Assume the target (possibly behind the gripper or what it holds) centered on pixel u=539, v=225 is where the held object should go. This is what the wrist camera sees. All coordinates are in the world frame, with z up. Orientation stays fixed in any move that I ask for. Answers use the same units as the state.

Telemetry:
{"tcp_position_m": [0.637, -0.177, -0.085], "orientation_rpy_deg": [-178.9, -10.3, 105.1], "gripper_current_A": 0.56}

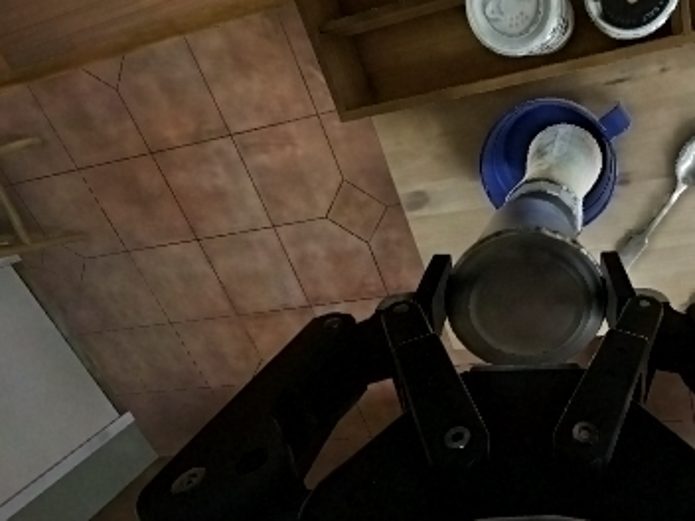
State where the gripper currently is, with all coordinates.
[0.637, -0.177, -0.085]

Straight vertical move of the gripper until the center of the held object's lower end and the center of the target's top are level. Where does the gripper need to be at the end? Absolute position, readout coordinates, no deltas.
[0.637, -0.177, -0.093]
